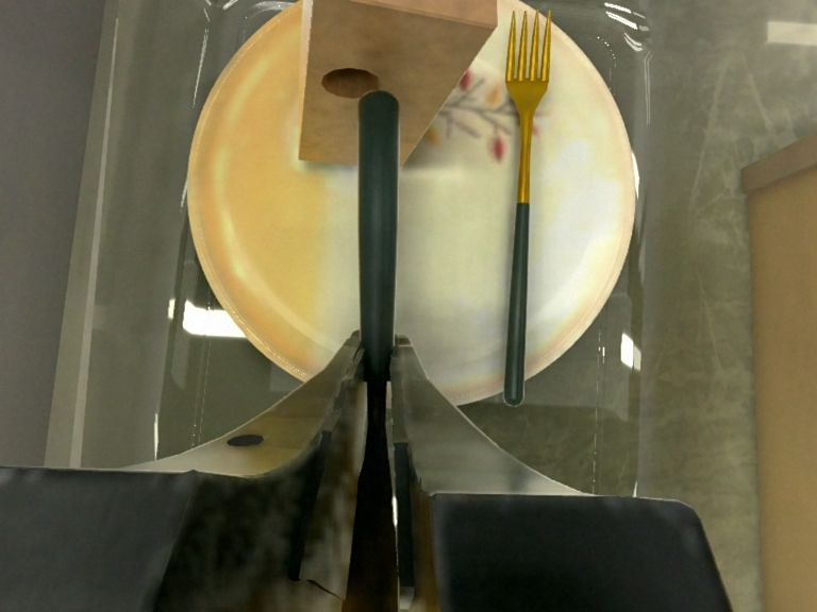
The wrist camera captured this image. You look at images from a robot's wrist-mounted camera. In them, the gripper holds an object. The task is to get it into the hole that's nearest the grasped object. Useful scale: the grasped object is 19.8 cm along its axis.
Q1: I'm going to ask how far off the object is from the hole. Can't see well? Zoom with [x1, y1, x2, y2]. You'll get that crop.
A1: [310, 30, 520, 240]
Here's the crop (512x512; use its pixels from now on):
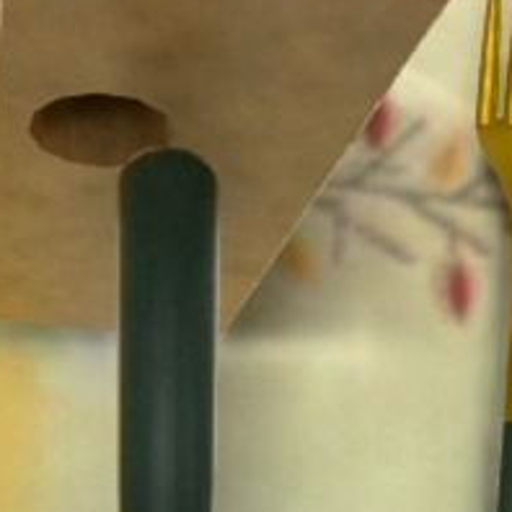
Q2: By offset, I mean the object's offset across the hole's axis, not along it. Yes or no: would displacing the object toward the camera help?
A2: No
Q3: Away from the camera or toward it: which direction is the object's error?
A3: Toward the camera.
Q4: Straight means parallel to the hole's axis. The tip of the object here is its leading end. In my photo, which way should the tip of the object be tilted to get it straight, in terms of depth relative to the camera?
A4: Toward the camera
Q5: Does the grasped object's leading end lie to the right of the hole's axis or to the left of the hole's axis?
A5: Right
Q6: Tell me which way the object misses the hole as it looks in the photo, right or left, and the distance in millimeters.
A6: Right, 8.7 millimeters
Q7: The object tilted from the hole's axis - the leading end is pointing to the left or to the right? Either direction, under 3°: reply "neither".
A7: neither
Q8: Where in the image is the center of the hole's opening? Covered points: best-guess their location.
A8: (101, 132)
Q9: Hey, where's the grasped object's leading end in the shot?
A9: (168, 159)
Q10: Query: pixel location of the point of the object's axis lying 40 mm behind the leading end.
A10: (165, 454)
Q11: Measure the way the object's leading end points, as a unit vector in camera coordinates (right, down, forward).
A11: [0.00, -0.99, 0.14]
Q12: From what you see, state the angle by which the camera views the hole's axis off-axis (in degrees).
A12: 59°
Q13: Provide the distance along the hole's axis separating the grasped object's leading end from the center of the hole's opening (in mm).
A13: 4.6 mm
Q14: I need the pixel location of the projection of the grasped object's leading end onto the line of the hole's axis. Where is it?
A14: (101, 165)
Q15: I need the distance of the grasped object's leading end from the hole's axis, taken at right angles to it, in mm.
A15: 8.9 mm
